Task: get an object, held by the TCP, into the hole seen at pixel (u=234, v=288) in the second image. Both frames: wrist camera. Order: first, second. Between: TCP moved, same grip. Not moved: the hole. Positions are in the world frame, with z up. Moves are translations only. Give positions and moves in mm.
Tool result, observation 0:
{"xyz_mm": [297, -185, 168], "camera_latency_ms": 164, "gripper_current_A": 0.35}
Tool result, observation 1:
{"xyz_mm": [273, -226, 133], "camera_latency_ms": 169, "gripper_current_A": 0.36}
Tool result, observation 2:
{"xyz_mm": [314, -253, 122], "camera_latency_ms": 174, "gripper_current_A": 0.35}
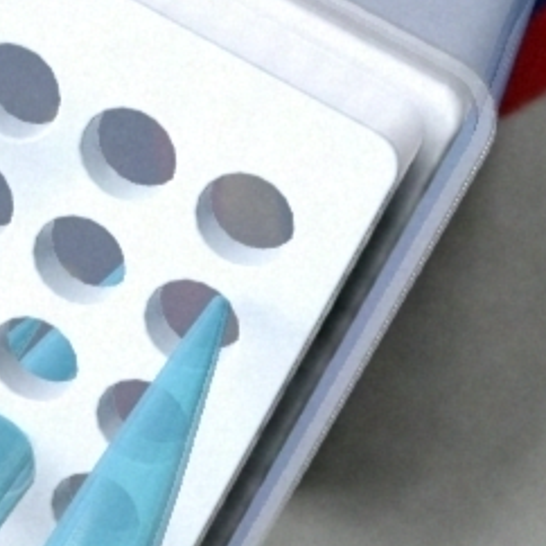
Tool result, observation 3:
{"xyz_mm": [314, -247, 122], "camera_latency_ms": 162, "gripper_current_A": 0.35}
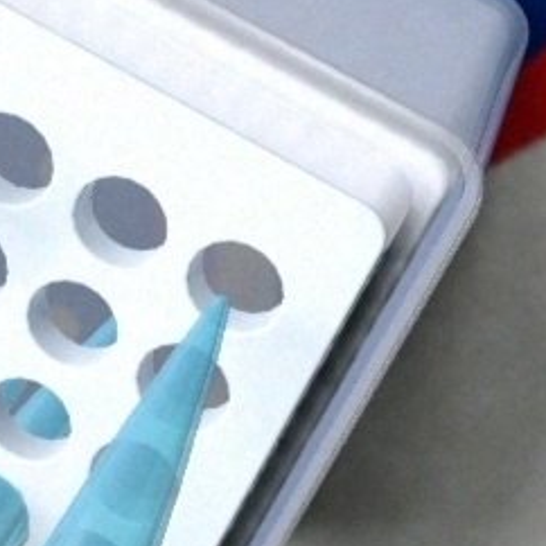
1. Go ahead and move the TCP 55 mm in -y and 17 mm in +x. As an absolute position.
[331, -302, 122]
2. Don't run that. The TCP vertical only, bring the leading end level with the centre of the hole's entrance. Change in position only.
[0, 0, -2]
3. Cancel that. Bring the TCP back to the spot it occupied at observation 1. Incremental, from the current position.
[-41, 21, 11]
